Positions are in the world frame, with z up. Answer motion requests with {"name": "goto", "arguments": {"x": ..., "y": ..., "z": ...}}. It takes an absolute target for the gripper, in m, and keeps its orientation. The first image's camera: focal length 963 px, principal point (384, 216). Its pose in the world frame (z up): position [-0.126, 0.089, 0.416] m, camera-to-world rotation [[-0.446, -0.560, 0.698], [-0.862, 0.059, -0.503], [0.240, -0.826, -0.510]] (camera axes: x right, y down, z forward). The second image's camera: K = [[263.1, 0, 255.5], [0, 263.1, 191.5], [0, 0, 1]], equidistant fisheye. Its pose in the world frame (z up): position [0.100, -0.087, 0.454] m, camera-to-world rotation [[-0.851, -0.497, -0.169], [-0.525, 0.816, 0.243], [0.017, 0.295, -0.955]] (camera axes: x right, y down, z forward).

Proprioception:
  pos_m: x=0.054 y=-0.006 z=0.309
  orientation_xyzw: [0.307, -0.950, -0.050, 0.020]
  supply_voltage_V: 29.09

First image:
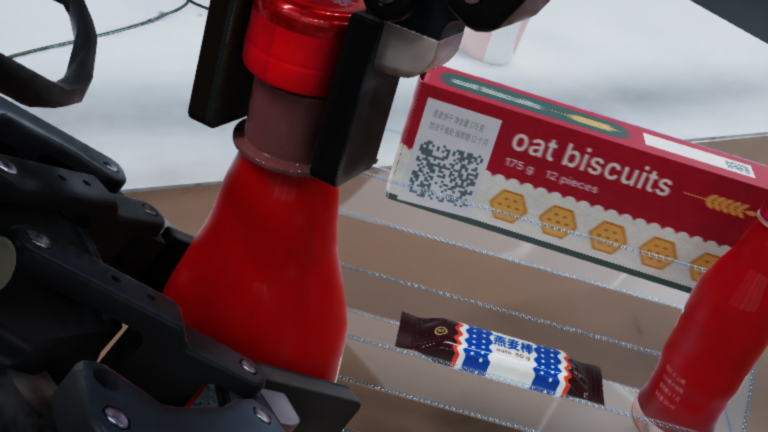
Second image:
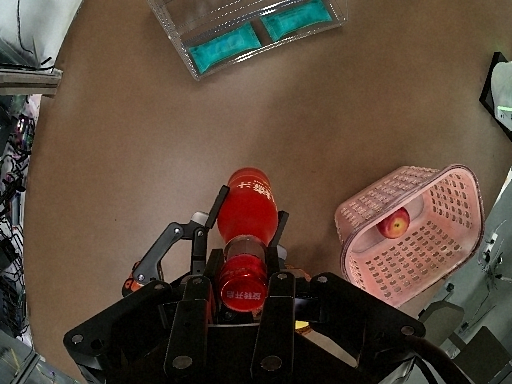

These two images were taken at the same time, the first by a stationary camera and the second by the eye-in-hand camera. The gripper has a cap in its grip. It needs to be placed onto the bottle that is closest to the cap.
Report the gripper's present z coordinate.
0.309
